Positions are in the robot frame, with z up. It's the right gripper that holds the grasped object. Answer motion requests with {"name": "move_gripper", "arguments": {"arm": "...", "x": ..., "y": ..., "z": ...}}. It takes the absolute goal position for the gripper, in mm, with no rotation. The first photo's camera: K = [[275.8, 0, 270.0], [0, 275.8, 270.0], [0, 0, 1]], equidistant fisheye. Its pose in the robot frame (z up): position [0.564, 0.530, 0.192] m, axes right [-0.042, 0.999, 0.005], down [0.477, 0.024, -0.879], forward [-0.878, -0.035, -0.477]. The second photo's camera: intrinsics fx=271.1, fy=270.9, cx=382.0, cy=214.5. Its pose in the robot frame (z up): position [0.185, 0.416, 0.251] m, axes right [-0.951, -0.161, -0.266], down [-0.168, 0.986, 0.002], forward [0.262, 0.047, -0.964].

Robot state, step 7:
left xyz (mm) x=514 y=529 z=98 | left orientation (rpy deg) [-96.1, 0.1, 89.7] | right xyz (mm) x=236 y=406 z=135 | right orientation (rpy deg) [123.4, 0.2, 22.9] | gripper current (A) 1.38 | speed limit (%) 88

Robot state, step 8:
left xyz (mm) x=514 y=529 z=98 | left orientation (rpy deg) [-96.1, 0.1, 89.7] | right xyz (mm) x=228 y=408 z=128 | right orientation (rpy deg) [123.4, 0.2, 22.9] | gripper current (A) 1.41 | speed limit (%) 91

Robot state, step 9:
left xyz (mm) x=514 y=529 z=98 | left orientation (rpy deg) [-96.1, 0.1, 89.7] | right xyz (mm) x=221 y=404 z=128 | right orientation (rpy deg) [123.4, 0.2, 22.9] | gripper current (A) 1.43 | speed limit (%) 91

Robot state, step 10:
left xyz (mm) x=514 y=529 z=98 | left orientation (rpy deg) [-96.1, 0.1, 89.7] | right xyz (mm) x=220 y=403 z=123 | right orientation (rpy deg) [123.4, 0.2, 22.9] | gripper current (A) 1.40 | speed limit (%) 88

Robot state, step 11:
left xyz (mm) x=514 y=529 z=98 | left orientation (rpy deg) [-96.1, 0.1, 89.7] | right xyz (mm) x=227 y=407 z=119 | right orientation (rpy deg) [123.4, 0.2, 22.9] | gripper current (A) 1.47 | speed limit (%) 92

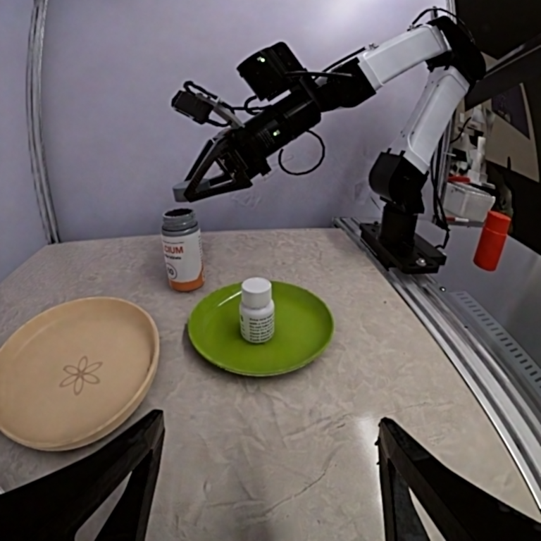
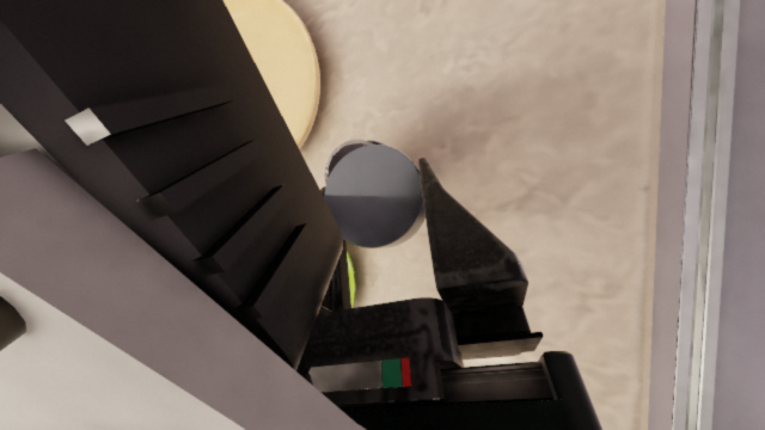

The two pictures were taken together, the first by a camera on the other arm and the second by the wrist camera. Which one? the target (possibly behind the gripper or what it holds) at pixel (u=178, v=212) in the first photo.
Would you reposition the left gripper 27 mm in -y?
{"name": "move_gripper", "arguments": {"arm": "left", "x": 514, "y": 502, "z": 98}}
